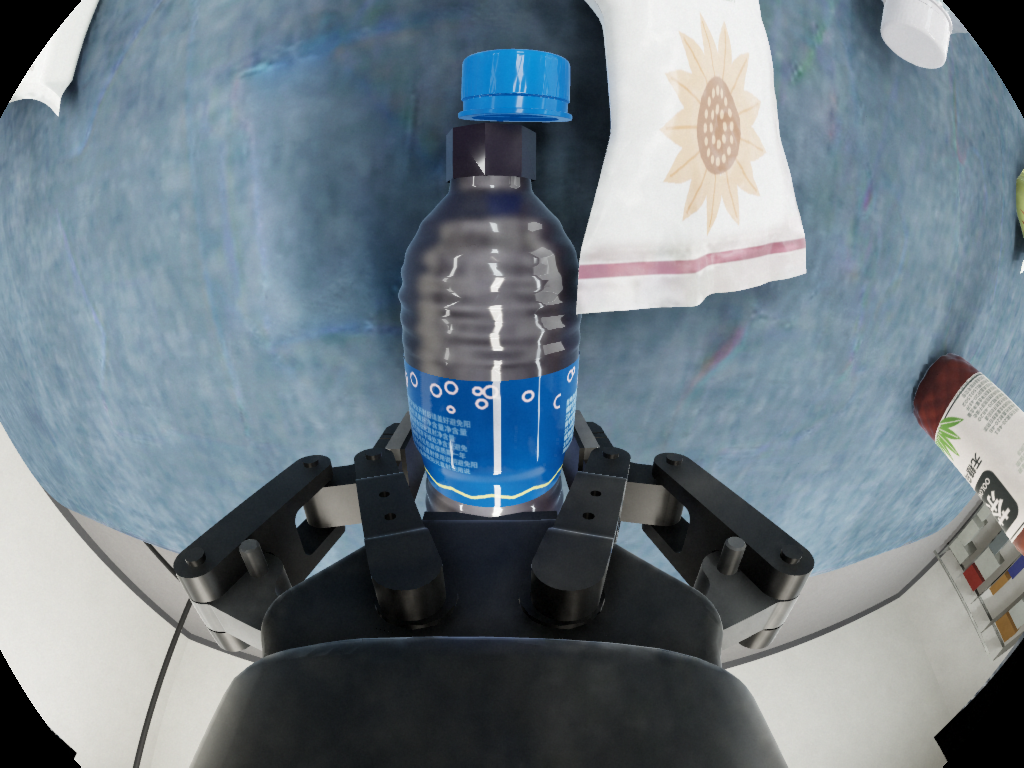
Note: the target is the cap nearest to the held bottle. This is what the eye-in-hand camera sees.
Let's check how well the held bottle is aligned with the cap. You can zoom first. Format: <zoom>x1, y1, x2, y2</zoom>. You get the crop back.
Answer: <zoom>300, 50, 620, 370</zoom>
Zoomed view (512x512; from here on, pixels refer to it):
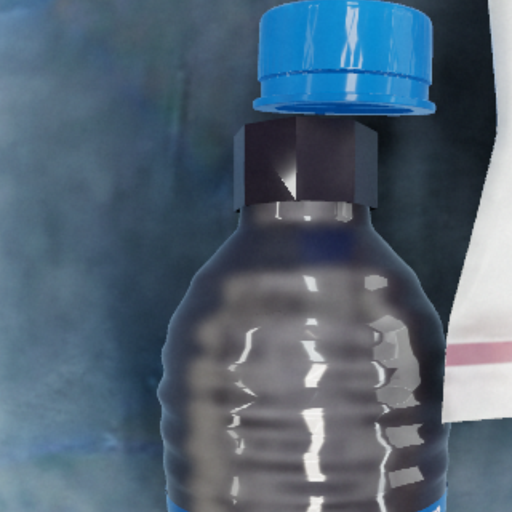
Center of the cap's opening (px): [344, 108]
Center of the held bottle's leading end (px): [305, 133]
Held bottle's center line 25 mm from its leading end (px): [304, 262]
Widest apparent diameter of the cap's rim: 139 px
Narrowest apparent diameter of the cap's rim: 11 px
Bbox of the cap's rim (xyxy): [275, 102, 414, 113]
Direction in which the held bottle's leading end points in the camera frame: [0.00, -0.92, -0.39]
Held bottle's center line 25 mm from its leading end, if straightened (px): [304, 261]
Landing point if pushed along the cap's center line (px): [305, 108]
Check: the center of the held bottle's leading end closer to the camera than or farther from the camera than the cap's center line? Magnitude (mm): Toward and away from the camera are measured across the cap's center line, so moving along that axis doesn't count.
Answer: Hard to tell from this view: somewhere between 8 mm closer and 7 mm farther. I'd look again from closer, or from another side.
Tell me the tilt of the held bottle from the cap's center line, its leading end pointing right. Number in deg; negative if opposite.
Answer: -1
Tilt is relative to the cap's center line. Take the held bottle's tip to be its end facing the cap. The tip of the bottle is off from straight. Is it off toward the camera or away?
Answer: away
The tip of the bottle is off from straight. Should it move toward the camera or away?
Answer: toward
